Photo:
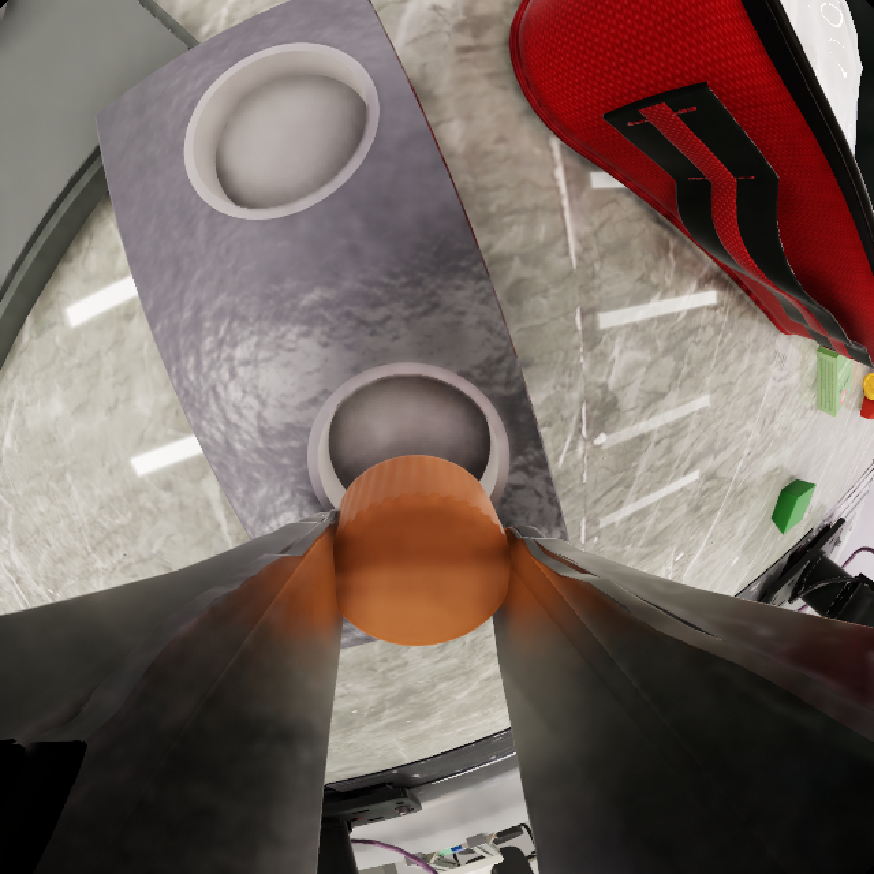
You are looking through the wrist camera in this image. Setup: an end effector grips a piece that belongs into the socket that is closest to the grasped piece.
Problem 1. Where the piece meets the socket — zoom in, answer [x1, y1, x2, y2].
[150, 260, 560, 670]
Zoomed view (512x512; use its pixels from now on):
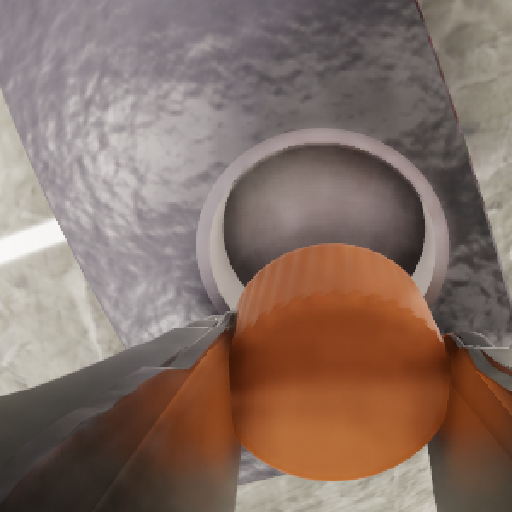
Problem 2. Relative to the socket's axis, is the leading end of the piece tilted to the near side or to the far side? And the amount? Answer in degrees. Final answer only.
1.2 degrees to the far side
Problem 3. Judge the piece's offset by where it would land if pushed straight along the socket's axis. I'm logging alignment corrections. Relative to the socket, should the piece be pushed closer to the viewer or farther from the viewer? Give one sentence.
It should be pushed closer to the viewer.
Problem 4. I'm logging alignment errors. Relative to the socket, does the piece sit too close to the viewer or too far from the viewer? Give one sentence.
It sits too far from the viewer.
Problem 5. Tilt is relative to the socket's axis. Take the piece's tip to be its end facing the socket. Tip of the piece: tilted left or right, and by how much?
Left by 3.1°
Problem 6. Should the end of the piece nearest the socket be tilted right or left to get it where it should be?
right
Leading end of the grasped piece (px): (331, 337)
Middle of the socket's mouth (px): (322, 256)
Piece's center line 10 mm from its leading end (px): (335, 376)
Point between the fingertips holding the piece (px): (335, 304)
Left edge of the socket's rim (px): (209, 251)
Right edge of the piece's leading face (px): (429, 337)
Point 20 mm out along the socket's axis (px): (317, 329)
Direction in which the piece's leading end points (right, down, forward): [-0.10, -0.29, 0.95]
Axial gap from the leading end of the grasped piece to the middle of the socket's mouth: 2.0 mm
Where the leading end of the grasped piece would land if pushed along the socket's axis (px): (331, 331)
